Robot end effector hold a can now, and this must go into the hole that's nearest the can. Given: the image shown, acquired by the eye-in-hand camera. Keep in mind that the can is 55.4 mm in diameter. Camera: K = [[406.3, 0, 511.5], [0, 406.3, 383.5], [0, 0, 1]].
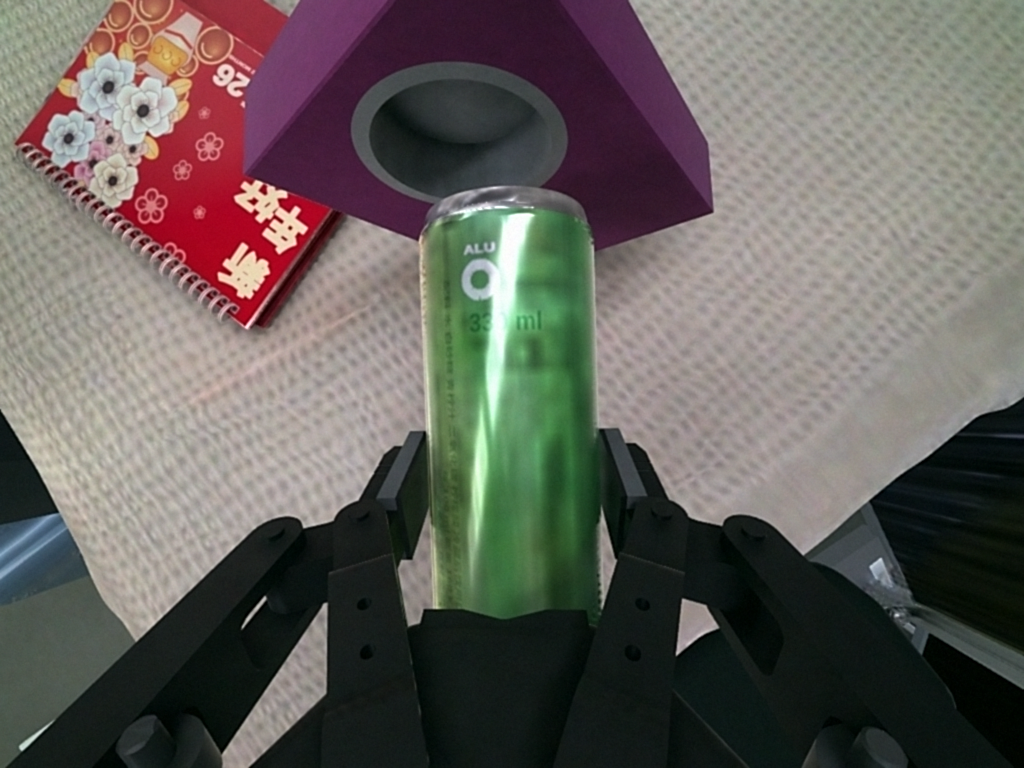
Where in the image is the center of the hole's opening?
(462, 152)
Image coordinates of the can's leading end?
(505, 219)
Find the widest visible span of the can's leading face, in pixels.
160 px
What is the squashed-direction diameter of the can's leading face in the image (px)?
61 px
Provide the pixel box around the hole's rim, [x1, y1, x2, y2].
[369, 79, 551, 200]
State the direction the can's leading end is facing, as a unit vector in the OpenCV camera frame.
[-0.03, -1.00, -0.03]
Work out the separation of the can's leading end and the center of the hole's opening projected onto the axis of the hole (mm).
23 mm
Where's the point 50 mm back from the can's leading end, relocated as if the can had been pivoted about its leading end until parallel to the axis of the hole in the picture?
(510, 373)
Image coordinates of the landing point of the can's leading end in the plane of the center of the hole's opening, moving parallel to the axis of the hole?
(502, 152)
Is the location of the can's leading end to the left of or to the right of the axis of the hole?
Right
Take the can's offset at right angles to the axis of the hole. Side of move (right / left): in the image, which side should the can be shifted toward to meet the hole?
Left
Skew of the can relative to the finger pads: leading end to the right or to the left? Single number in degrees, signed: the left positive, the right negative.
1
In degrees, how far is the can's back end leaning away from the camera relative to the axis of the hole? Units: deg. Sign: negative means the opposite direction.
7
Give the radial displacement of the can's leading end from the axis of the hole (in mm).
13 mm
